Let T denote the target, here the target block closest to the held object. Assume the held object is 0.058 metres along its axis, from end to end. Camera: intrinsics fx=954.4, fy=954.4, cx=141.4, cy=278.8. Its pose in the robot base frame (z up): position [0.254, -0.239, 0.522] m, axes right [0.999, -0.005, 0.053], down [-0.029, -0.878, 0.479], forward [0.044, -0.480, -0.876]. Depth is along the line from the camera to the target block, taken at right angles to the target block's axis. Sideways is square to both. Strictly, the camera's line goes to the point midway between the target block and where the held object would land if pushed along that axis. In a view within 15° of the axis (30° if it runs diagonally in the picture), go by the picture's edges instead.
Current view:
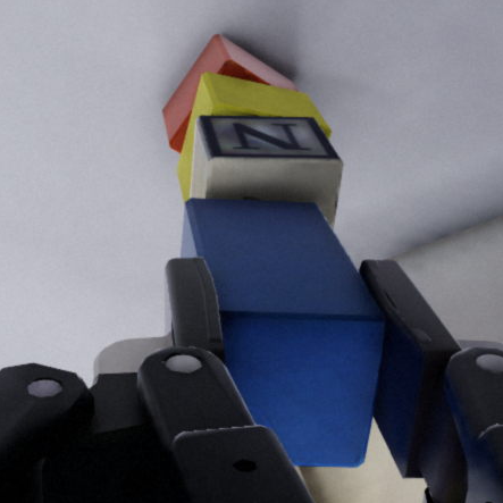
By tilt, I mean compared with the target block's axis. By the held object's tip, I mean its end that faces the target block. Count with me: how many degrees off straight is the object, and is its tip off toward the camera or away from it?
5 degrees, away from the camera.

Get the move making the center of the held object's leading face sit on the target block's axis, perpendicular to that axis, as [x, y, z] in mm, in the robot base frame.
[5.8, 7.7, 0.0]

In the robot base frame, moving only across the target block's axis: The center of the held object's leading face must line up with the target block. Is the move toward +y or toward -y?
+y

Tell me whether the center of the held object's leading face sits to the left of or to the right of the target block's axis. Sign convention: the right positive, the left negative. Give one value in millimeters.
-8.1

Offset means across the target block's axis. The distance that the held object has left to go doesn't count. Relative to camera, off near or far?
Far

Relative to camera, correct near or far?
Near

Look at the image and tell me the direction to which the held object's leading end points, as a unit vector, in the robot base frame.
[0.02, -0.09, -1.00]

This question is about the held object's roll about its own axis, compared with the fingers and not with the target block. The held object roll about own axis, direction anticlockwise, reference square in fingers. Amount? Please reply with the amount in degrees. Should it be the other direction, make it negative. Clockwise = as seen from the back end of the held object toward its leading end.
-2

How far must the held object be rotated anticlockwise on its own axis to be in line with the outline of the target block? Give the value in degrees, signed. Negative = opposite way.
1
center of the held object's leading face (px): (245, 261)
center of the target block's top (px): (270, 221)
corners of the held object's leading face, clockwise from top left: (183, 196), (319, 201), (303, 322), (174, 318)
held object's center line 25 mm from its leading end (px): (261, 309)
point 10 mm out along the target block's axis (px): (278, 241)
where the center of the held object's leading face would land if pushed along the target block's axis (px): (242, 252)
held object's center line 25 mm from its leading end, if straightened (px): (263, 319)
